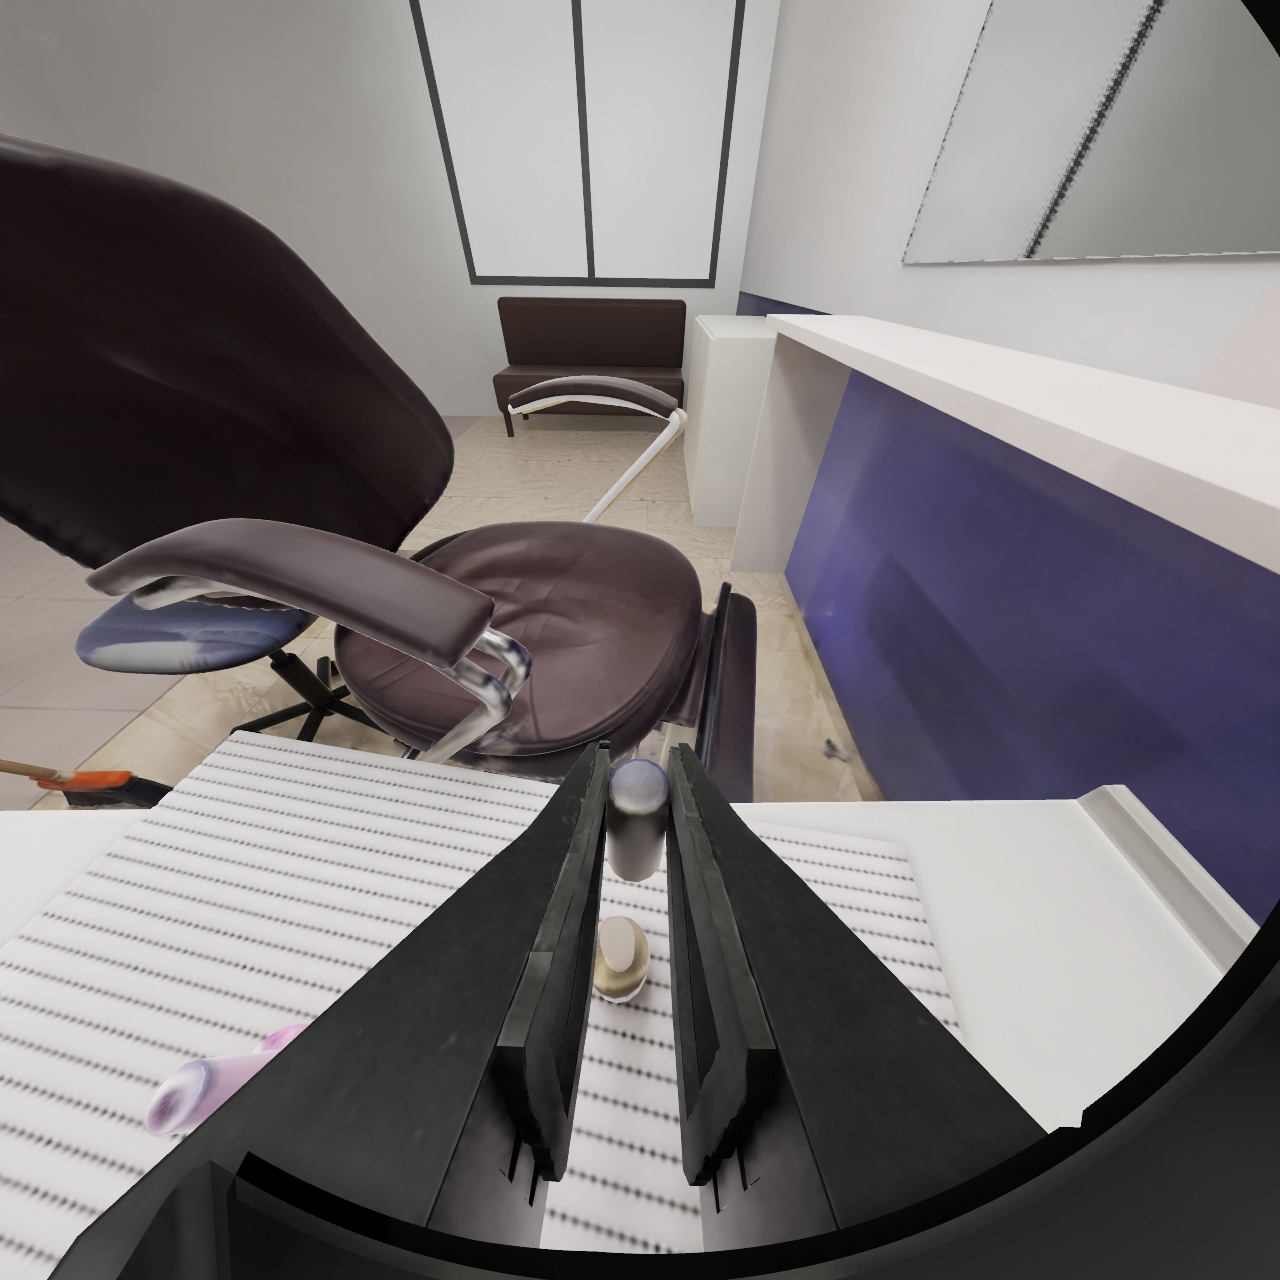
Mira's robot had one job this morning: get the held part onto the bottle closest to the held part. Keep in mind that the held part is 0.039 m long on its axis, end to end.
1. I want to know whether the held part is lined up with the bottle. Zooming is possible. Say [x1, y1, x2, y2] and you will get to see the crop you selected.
[510, 730, 800, 1020]
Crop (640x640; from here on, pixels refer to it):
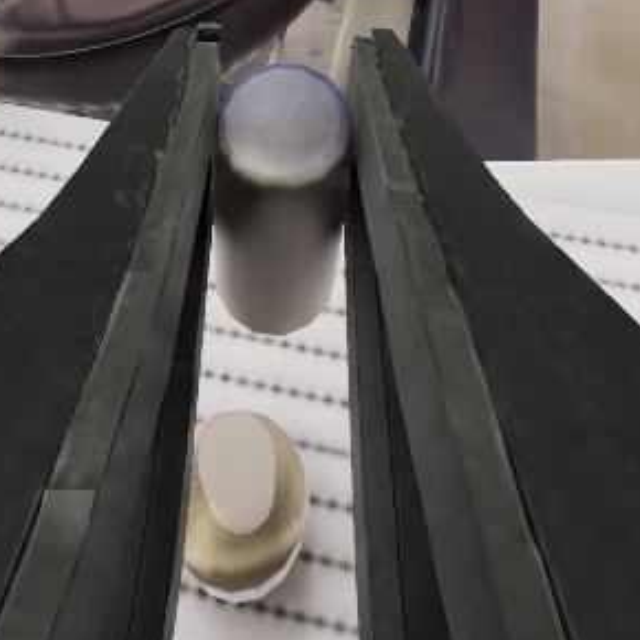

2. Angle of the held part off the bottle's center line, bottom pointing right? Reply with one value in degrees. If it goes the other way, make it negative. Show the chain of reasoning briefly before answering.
Bottom at (275, 271)
30 mm back along its center line: (282, 159)
If it were straight, that would be at (275, 177)
The difference has a component of 6.6 px right
At about 9.53 px/mm, that's 6.6 / 9.53 = 0.7 mm
Its rear end leans asin(0.7 / 30) = 1° that way, so its bottom points left
Final answer: -1

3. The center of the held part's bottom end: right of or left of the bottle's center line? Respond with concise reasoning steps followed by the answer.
Bottom at (275, 271), bottle at (236, 459)
Gap along the axis ≈ 43.8 mm
Pushed straight on, it lands at (274, 357)
Its miss has a component of 36.0 px right
Scale that way ≈ 6.26 px/mm
Offset = 36.0 / 6.26 = 5.8 mm
Final answer: right

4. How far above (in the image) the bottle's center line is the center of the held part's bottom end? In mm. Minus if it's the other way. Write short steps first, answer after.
Bottom at (275, 271), bottle at (236, 459)
Gap along the axis ≈ 43.8 mm
Pushed straight on, it lands at (274, 357)
Its miss has a component of 101.6 px up in the image
Scale that way ≈ 7.61 px/mm
Offset = 101.6 / 7.61 = 13.4 mm
Final answer: 13.4

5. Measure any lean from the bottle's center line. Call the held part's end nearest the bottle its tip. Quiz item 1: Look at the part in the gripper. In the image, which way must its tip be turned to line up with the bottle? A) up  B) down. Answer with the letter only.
A

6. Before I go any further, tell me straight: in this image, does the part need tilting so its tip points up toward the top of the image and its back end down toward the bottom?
Yes

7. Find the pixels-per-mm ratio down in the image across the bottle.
8.2

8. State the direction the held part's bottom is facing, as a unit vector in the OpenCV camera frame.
[-0.03, 0.76, 0.65]
